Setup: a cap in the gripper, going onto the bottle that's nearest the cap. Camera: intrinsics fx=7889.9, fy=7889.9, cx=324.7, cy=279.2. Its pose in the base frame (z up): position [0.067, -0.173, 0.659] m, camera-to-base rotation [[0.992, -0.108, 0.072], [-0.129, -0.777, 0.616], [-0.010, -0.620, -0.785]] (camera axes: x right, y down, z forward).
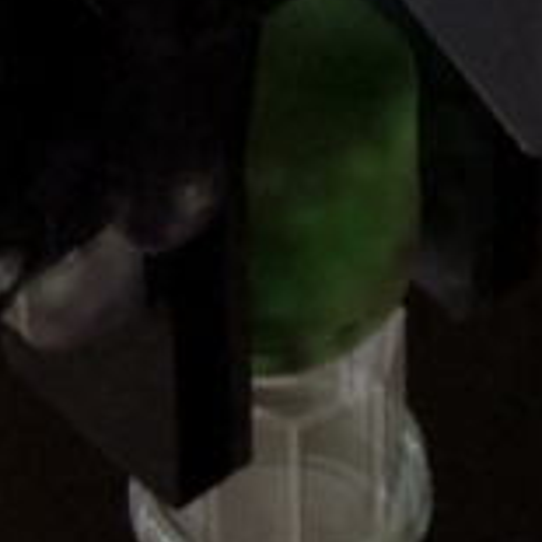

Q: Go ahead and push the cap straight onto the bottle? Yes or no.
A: Yes. It's lined up and straight, so push it straight on.
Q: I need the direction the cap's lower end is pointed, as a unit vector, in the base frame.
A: [-0.01, 0.01, -1.00]
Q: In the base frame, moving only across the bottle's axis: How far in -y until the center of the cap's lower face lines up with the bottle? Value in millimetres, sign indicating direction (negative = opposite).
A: 1.4
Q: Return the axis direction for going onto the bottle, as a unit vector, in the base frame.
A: [0.00, 0.00, -1.00]
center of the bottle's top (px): (276, 330)
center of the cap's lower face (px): (255, 253)
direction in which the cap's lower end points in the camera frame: [0.00, 0.61, 0.79]
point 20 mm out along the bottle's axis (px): (272, 171)
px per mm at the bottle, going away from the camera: 9.9
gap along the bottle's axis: 8.3 mm
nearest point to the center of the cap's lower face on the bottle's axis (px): (274, 265)
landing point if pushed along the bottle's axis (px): (257, 318)
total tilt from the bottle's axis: 1°
